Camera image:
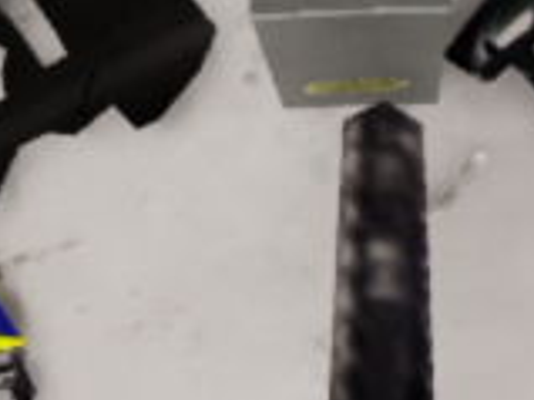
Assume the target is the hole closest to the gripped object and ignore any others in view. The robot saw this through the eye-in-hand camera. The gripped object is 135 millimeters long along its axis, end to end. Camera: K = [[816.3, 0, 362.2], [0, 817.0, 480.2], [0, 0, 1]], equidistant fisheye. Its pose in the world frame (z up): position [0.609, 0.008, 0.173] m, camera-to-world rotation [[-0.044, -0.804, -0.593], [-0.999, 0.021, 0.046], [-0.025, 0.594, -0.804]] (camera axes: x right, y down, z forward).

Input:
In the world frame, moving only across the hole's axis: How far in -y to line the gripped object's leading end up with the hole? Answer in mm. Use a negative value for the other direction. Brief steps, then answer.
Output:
Move right ≈ -3.4 mm, along [-0.02, -1.00, -0.02]
Move away from the camera ≈ 2.6 mm, along [-0.55, 0.03, -0.84]
y: -3.4 × -1.0 + 2.6 × 0.03 = 3.5 mm
Answer: -3.5
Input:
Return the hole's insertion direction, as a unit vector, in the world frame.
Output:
[0.84, -0.01, -0.55]
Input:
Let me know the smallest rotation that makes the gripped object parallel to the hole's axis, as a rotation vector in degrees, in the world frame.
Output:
[0, -12, 1]
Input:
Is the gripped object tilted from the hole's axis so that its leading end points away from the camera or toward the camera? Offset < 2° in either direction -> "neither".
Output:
away
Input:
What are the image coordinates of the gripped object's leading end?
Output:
(380, 101)
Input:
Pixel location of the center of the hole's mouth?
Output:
(356, 85)
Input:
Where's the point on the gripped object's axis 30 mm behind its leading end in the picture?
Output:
(381, 291)
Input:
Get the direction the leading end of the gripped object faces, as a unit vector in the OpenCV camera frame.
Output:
[0.00, -0.99, 0.15]
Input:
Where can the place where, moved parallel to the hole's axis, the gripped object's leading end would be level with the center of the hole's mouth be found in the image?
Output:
(379, 77)
